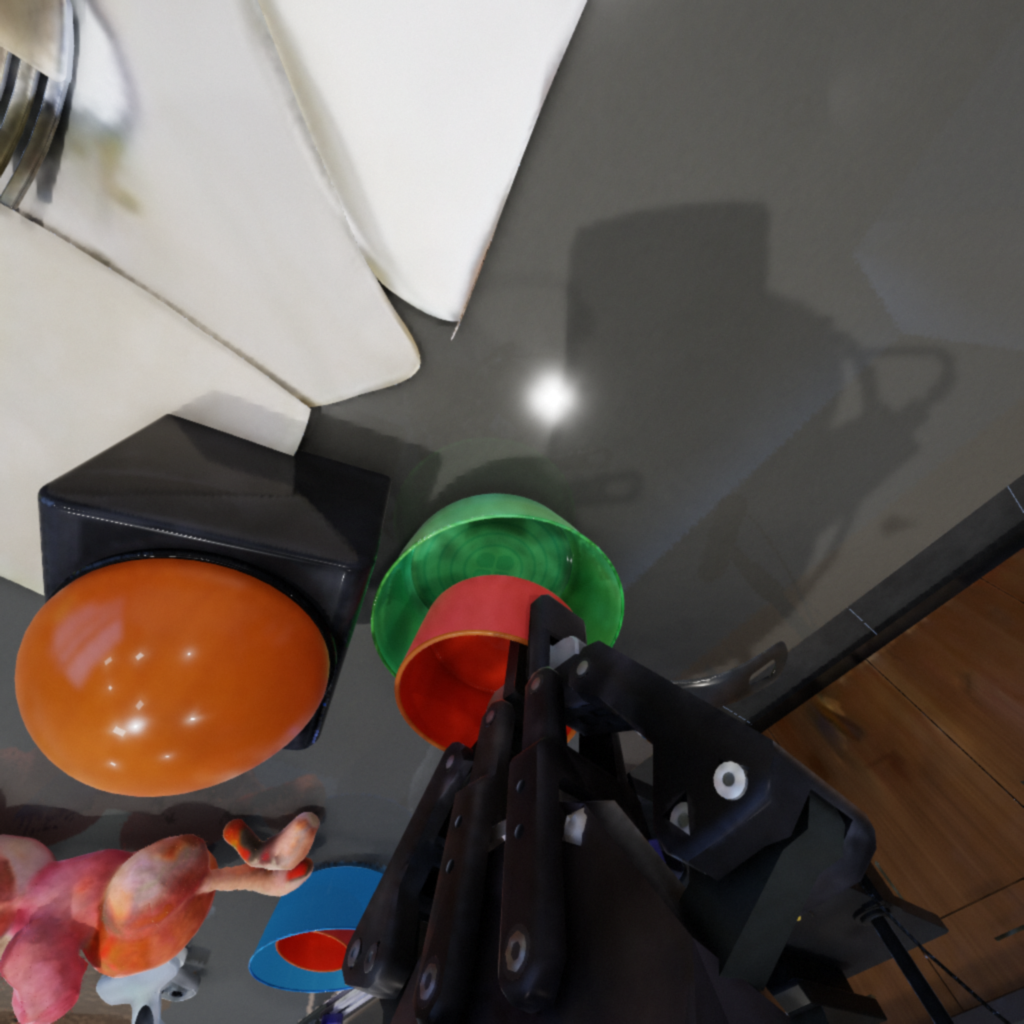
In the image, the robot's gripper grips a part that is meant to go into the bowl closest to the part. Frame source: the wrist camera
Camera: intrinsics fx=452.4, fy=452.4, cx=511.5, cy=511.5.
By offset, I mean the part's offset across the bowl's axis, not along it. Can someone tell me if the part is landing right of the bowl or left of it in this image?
It's landing right of it.

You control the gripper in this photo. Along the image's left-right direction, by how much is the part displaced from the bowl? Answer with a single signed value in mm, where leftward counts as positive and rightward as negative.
-1.5 mm

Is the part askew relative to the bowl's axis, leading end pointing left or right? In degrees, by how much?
Right, 15°

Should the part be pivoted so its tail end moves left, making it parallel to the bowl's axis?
No

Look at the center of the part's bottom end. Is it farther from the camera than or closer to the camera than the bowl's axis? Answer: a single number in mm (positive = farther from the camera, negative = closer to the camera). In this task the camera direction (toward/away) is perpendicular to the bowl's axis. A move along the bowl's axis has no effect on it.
-4.5

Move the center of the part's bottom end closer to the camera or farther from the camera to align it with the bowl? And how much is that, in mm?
Farther, 4.5 mm

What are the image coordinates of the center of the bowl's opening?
[502, 625]

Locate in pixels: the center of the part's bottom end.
[506, 634]

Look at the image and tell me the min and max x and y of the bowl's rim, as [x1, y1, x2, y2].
[374, 518, 621, 708]

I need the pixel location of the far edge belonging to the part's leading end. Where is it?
[514, 688]

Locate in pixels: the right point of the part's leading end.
[584, 636]

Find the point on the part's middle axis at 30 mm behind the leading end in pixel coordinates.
[494, 690]

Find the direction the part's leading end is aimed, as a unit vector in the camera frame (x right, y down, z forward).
[0.14, -0.48, 0.86]

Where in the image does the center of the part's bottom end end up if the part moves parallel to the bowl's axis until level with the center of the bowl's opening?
[504, 617]

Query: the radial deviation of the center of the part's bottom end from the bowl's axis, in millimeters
4.8 mm
